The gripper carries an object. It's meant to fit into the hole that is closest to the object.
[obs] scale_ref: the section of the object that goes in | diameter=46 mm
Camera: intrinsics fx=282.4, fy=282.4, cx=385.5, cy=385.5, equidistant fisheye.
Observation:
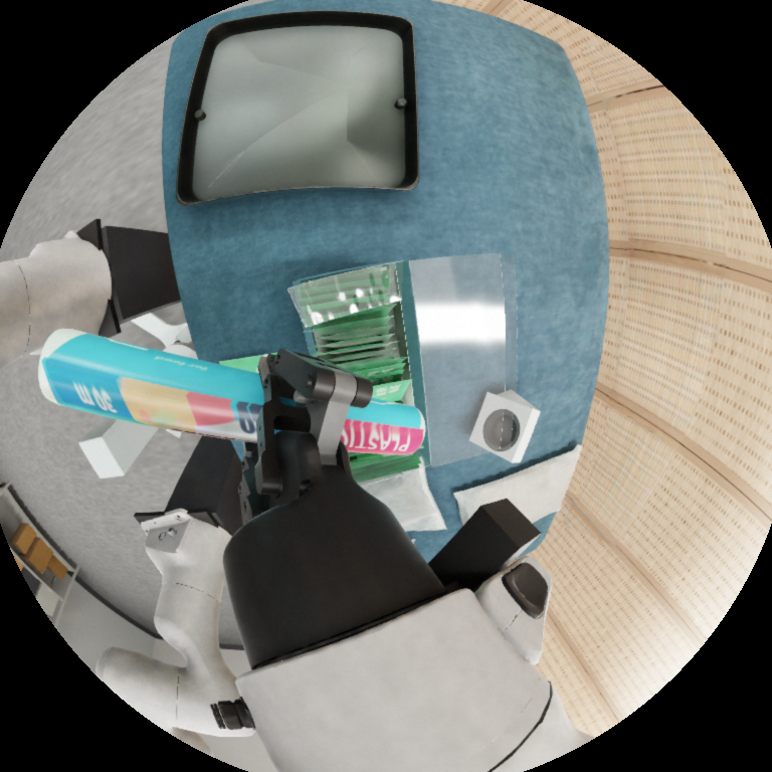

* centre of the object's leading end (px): (408, 430)
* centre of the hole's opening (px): (500, 430)
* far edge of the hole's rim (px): (486, 428)
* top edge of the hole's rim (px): (503, 412)
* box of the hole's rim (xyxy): [486, 412, 516, 447]
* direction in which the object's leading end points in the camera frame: [0.77, 0.19, 0.61]
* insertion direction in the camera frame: [0.77, 0.20, 0.61]
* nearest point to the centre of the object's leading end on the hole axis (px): (406, 412)
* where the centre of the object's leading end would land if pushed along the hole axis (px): (502, 441)
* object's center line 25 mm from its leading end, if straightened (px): (388, 427)

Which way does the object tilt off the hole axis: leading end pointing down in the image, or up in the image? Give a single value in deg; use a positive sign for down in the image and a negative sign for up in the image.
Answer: -1

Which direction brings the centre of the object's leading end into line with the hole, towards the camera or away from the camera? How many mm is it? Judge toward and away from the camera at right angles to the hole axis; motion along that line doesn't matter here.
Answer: 6.5 mm away

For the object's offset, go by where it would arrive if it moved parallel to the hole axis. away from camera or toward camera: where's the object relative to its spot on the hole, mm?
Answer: toward camera, 6.5 mm

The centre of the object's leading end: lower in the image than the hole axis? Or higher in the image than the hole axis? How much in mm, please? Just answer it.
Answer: 16.3 mm lower

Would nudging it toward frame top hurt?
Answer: No
